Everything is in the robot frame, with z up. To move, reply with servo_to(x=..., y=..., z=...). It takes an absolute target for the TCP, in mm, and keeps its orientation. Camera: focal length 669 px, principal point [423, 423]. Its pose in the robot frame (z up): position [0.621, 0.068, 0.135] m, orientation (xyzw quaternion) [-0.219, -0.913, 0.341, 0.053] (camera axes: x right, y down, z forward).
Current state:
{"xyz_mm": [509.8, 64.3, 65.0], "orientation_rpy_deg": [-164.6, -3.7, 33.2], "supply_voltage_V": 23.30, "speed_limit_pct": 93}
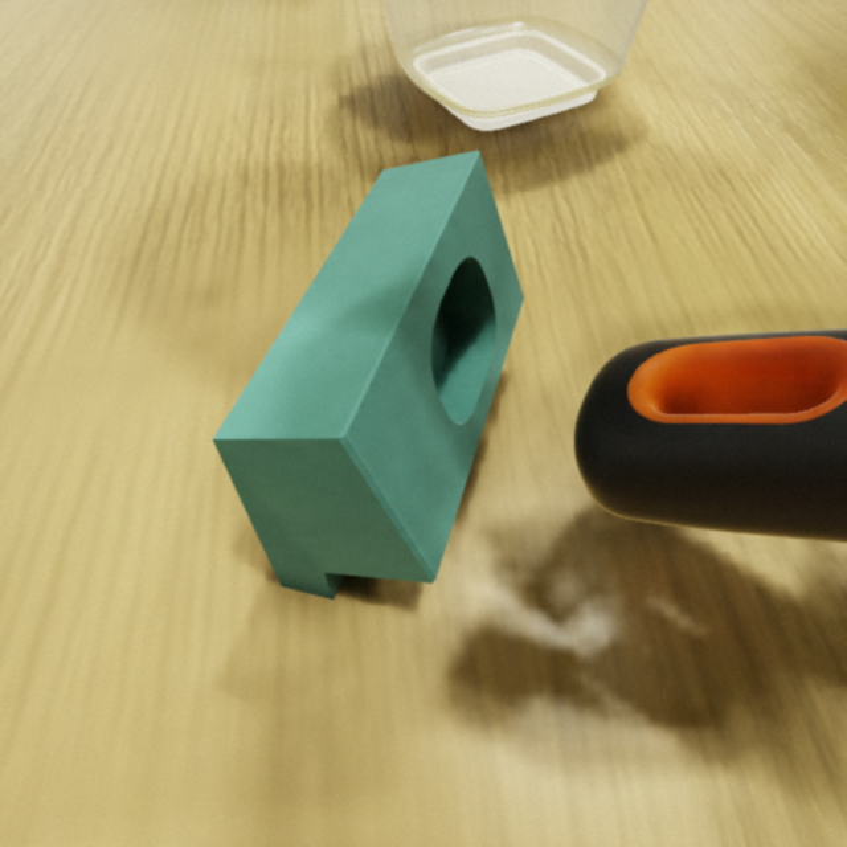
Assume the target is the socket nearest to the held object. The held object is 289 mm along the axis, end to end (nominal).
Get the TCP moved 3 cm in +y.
servo_to(x=509.8, y=94.3, z=65.0)

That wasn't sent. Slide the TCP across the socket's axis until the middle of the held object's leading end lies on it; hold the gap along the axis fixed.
servo_to(x=508.6, y=54.9, z=82.2)
